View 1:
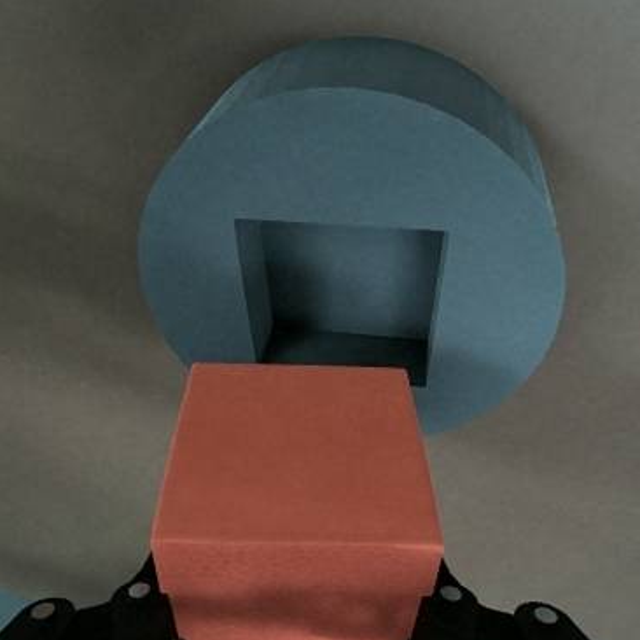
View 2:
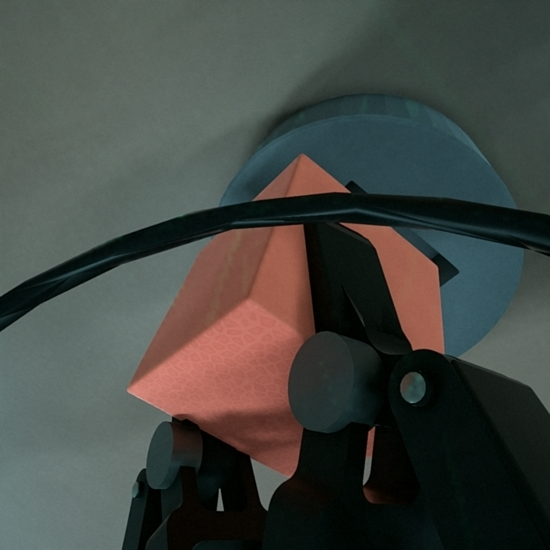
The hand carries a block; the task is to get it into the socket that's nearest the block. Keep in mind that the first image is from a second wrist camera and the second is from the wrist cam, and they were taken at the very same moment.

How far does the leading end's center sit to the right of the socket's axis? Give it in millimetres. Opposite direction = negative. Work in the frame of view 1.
-2.7
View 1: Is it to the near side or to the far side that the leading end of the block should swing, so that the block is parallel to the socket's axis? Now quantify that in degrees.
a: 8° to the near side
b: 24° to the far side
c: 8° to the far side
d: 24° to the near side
a
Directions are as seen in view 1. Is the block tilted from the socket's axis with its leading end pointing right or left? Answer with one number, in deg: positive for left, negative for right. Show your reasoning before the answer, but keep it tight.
Leading end at (297, 440)
50 mm back along its center line: (295, 583)
If it were straight, that would be at (260, 591)
The difference has a component of 32.3 px right
At about 3.99 px/mm, that's 32.3 / 3.99 = 8.1 mm
Its tail end leans asin(8.1 / 50) = 9° that way, so its leading end points left
Final answer: 9
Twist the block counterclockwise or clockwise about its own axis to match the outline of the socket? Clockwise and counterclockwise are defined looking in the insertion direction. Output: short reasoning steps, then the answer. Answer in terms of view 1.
Across its leading end, its midline runs from (201, 438) to (393, 442)
Matched to the socket, that would run from (202, 442) to (394, 438)
So it's rolled about 3° clockwise
Final answer: counterclockwise
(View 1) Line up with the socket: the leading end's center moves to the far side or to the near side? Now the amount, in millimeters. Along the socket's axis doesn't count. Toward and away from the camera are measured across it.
28.8 mm to the near side
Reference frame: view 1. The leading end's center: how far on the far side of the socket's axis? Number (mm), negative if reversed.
28.8
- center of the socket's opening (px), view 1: (338, 310)
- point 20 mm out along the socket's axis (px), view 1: (328, 352)
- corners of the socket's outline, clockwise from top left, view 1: (233, 218), (450, 230), (426, 387), (254, 370)
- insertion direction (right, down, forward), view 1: [0.19, -0.69, 0.70]
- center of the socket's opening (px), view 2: (355, 272)
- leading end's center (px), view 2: (310, 259)
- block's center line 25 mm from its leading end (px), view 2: (298, 311)
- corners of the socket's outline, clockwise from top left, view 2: (352, 177), (461, 271), (357, 348), (259, 273)
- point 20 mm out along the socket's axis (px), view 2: (353, 298)
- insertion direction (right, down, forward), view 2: [0.19, -0.52, 0.83]
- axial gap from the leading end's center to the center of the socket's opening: 32.3 mm
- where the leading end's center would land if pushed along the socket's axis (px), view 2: (319, 221)
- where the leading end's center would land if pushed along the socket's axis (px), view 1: (315, 370)
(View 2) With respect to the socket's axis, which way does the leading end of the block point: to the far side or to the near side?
near side
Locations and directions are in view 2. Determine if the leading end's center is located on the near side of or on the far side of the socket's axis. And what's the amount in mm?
22.7 mm to the near side
